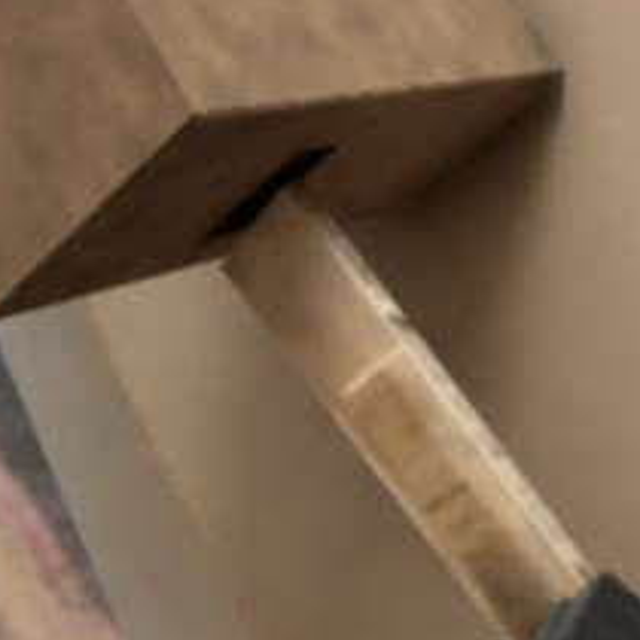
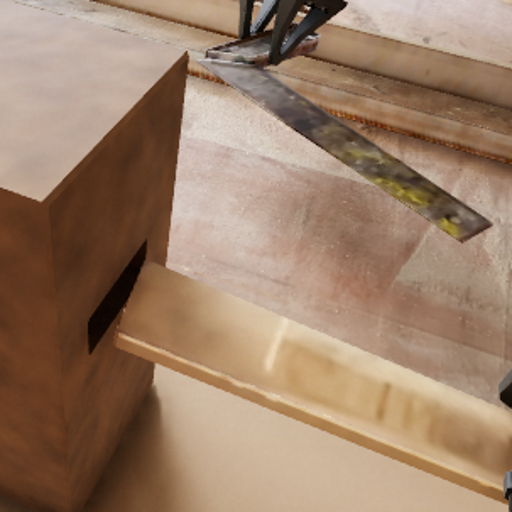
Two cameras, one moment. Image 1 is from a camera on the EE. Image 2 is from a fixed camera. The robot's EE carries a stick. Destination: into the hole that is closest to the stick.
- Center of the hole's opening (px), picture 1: [267, 194]
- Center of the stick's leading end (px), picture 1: [257, 216]
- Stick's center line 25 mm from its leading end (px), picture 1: [376, 370]
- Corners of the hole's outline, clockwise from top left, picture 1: [195, 243], [298, 151], [341, 144], [240, 232]
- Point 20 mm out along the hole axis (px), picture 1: [346, 325]
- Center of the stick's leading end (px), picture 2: [125, 298]
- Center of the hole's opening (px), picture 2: [119, 295]
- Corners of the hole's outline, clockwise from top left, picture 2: [147, 236], [144, 273], [88, 357], [87, 321]
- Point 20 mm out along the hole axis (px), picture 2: [232, 338]
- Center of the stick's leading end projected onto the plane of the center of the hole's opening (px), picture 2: [114, 293]
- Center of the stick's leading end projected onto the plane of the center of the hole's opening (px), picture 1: [249, 203]
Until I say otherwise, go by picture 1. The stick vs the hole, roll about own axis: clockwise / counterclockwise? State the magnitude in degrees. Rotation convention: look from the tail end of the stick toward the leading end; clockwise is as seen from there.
Counterclockwise, 1°
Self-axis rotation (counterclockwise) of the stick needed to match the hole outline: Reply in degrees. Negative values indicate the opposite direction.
-1
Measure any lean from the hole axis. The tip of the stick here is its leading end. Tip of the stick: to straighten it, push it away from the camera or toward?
Away
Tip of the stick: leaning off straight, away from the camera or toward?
Toward
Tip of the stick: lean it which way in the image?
Right
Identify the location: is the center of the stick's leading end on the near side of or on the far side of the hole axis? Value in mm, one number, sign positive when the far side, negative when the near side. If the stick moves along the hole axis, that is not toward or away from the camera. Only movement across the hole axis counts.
0
